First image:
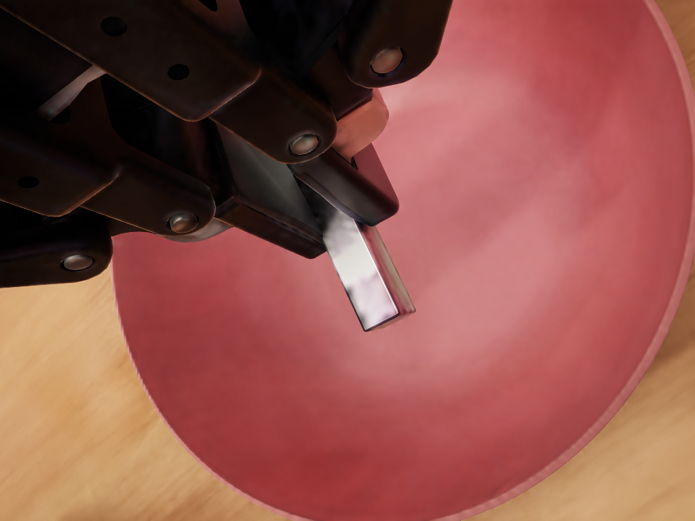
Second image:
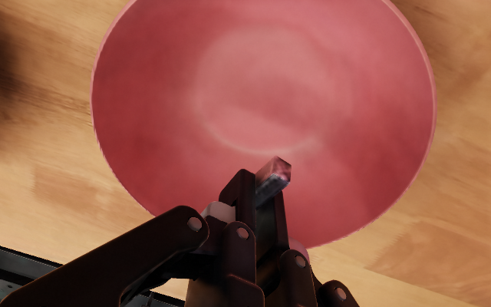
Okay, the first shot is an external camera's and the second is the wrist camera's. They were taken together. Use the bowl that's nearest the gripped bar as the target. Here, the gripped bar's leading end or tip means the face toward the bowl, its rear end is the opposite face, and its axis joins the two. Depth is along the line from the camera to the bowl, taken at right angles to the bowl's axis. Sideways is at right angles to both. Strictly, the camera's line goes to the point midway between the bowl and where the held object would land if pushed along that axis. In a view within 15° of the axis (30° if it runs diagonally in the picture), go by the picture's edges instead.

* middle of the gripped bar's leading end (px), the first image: (346, 208)
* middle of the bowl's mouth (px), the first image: (336, 192)
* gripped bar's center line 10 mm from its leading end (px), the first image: (328, 204)
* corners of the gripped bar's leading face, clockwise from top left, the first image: (282, 115), (312, 94), (417, 311), (383, 329)
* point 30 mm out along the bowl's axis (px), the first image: (271, 163)
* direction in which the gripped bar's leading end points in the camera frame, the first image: [0.40, 0.01, 0.91]
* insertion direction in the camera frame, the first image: [0.47, 0.13, 0.87]
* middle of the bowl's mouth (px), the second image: (254, 145)
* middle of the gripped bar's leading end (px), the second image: (248, 190)
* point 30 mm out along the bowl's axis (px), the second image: (248, 183)
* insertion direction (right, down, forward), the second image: [0.10, -0.57, 0.81]
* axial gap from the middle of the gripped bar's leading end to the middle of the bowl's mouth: 17.3 mm
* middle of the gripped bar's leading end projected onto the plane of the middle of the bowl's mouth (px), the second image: (251, 169)
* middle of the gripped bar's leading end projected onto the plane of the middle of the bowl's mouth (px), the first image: (379, 222)
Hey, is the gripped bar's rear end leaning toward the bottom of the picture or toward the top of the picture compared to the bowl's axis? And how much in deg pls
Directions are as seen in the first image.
down, 5°
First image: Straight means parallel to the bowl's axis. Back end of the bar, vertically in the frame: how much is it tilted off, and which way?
5°, down
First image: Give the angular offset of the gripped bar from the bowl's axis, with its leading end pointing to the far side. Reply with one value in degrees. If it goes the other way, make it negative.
7
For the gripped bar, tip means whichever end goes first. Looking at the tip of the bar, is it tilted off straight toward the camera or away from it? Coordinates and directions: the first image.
Away
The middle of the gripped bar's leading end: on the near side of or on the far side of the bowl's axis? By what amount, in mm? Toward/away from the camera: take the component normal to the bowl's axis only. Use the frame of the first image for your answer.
near side, 15.1 mm
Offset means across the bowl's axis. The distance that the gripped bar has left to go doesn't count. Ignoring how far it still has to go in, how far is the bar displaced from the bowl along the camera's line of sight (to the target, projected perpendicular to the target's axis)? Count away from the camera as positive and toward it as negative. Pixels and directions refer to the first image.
-15.1 mm
